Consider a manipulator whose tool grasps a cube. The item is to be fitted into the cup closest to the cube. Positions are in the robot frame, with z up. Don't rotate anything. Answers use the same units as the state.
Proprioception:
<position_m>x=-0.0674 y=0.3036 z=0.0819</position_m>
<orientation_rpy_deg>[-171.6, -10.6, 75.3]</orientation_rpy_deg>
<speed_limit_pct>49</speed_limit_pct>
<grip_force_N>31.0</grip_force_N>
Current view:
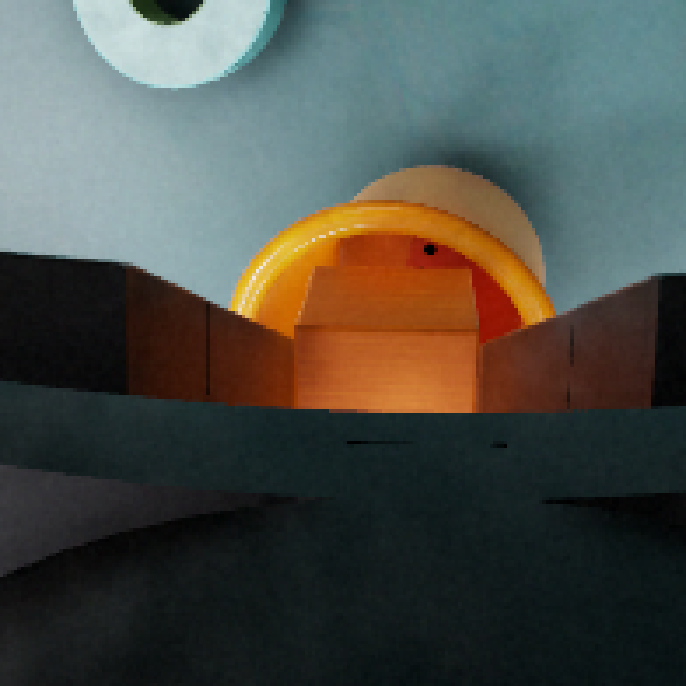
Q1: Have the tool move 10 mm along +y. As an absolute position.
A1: x=-0.0674 y=0.3136 z=0.0819
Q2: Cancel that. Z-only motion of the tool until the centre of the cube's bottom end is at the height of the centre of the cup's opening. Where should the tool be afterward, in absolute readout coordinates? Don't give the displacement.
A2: x=-0.0674 y=0.3036 z=0.0795
